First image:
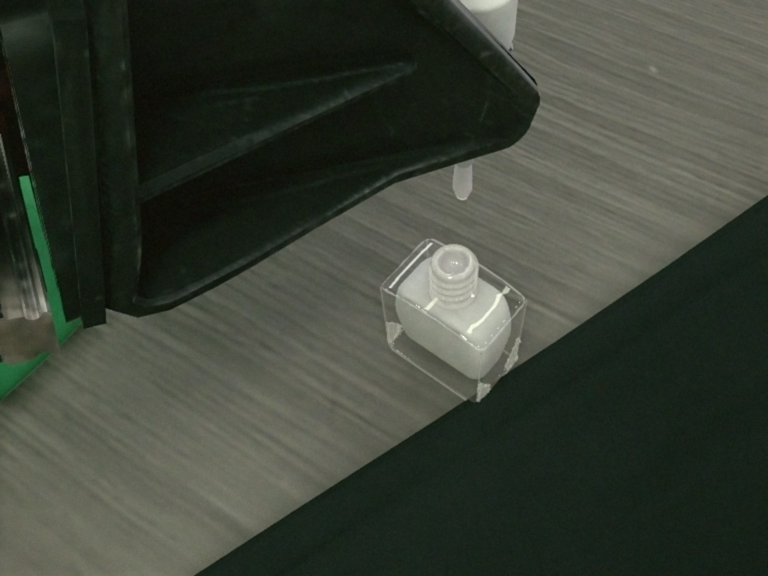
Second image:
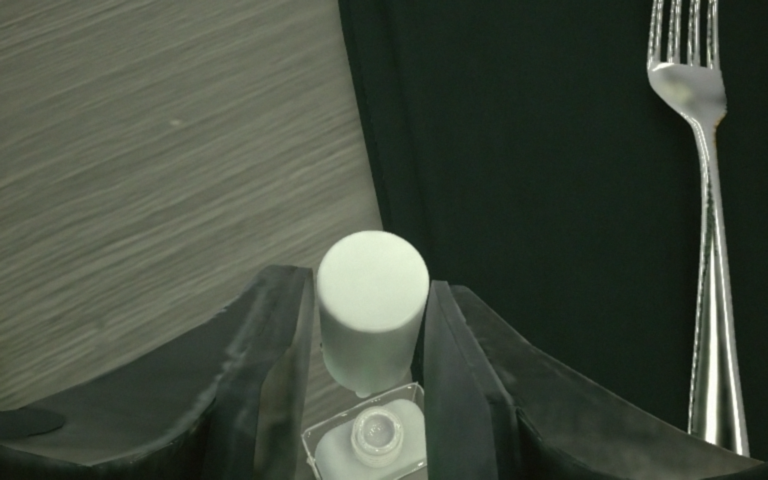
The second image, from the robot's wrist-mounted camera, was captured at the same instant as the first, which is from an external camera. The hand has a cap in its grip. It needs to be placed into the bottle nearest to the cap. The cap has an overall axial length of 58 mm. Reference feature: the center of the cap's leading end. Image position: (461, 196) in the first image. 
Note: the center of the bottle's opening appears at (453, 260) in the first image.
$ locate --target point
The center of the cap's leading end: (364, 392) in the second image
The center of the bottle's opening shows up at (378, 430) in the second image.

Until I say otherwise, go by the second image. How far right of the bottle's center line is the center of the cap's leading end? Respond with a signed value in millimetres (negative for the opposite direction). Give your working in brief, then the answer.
Bottom at (364, 392), bottle at (378, 430)
Gap along the axis ≈ 18.3 mm
Pushed straight in, it lands at (364, 414)
Its miss has a component of 14.0 px left
Scale that way ≈ 4.46 px/mm
Offset = 14.0 / 4.46 = 3.1 mm
Answer: -3.1
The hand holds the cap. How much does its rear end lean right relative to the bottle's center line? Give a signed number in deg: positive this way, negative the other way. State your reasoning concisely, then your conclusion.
Bottom at (364, 392)
50 mm back along its center line: (371, 299)
If it were straight, that would be at (367, 300)
The difference has a component of 4.6 px right
At about 6.74 px/mm, that's 4.6 / 6.74 = 0.7 mm
Its rear end leans asin(0.7 / 50) = 1° that way, so its bottom points left
Answer: +1
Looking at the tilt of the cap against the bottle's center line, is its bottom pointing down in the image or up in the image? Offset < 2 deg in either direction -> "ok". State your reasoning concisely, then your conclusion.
Bottom at (364, 392)
50 mm back along its center line: (371, 299)
If it were straight, that would be at (367, 300)
The difference has a component of 1.5 px up in the image
At about 6.26 px/mm, that's 1.5 / 6.26 = 0.2 mm
Its rear end leans asin(0.2 / 50) = 0° that way
Answer: ok
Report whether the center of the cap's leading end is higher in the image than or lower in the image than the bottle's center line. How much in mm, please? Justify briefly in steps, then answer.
Bottom at (364, 392), bottle at (378, 430)
Gap along the axis ≈ 18.3 mm
Pushed straight in, it lands at (364, 414)
Its miss has a component of 15.5 px up in the image
Scale that way ≈ 4.45 px/mm
Offset = 15.5 / 4.45 = 3.5 mm
Answer: higher, 3.5 mm
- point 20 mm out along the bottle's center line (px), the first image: (454, 207)
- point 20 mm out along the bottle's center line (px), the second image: (380, 407)
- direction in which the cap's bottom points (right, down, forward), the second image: [-0.04, 0.45, 0.89]
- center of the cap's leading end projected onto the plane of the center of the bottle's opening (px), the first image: (460, 245)
